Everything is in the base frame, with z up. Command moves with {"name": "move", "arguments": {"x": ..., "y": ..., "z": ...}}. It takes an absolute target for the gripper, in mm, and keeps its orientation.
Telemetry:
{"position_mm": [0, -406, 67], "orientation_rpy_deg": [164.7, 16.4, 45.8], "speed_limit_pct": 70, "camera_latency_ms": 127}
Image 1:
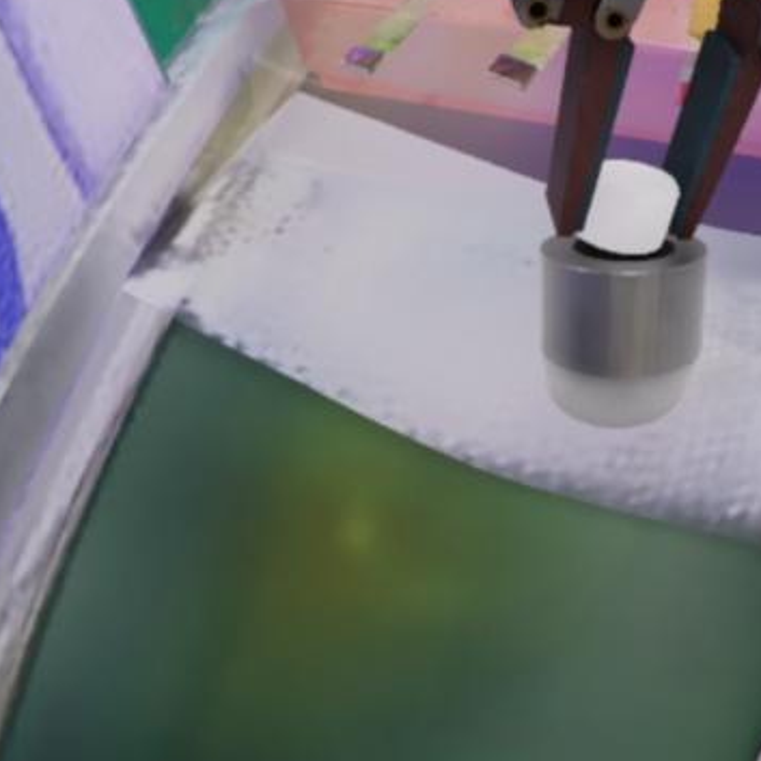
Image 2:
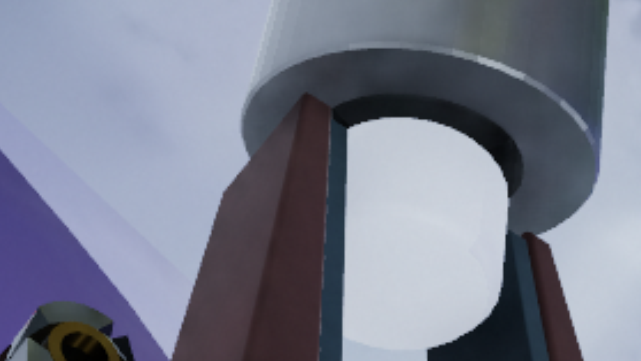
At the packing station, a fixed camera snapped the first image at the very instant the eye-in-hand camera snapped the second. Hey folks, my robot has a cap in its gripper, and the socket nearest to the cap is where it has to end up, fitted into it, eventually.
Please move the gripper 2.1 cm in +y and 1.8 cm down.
{"name": "move", "arguments": {"x": 0, "y": -385, "z": 49}}
